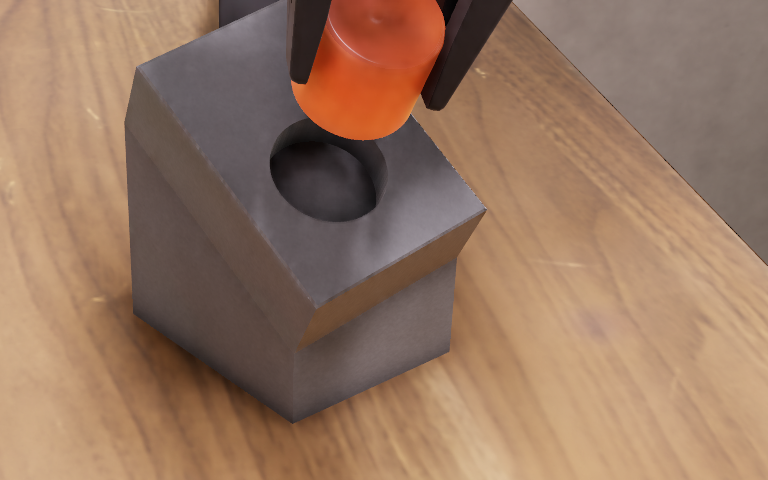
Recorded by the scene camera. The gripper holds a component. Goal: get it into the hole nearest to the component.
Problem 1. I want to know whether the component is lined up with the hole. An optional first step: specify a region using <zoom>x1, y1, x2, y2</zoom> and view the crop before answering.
<zoom>160, 0, 480, 320</zoom>
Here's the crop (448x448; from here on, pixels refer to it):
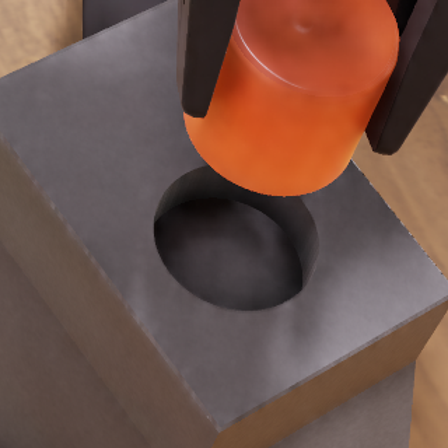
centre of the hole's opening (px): [237, 236]
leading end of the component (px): [269, 121]
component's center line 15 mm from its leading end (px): [295, 64]
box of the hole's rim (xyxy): [154, 163, 319, 310]
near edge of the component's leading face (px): [241, 187]
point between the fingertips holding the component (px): [285, 122]
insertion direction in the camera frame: [-0.25, 0.46, 0.85]
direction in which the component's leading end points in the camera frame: [-0.27, 0.48, 0.83]
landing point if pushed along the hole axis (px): [221, 234]
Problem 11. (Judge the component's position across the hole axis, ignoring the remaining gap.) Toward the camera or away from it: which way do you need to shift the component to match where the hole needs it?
Away
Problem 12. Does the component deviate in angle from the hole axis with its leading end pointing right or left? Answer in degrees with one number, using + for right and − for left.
0
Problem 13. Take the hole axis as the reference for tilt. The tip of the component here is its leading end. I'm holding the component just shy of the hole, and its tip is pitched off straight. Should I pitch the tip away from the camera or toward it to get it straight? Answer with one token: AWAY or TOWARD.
AWAY
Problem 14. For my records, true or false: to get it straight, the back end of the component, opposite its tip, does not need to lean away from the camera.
True
